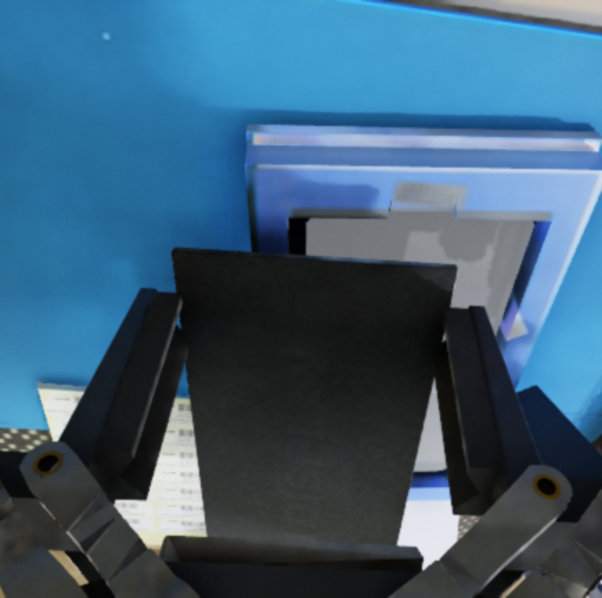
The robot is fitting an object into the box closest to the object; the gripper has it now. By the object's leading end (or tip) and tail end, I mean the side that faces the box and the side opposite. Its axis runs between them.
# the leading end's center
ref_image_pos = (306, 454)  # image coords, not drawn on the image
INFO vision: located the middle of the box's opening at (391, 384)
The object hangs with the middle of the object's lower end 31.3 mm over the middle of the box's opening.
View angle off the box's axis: 55 degrees
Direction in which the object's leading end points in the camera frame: [0.02, -0.60, 0.80]
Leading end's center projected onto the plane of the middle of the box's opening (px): (306, 384)
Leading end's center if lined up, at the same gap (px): (399, 454)
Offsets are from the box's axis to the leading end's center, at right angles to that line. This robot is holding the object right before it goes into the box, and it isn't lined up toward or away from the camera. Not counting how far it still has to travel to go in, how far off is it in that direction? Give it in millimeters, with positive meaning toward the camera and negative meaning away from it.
+3.4 mm
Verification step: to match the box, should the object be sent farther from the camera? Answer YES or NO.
YES
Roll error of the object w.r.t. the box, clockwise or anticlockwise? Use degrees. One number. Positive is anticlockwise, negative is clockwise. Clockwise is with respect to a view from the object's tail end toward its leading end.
-1
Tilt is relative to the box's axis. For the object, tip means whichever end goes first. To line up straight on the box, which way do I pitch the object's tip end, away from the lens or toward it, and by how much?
Toward the lens, 9°
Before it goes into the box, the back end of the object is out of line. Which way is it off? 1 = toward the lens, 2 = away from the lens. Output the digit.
1
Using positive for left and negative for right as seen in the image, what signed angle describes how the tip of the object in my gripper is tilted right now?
-3°
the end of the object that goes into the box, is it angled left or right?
right
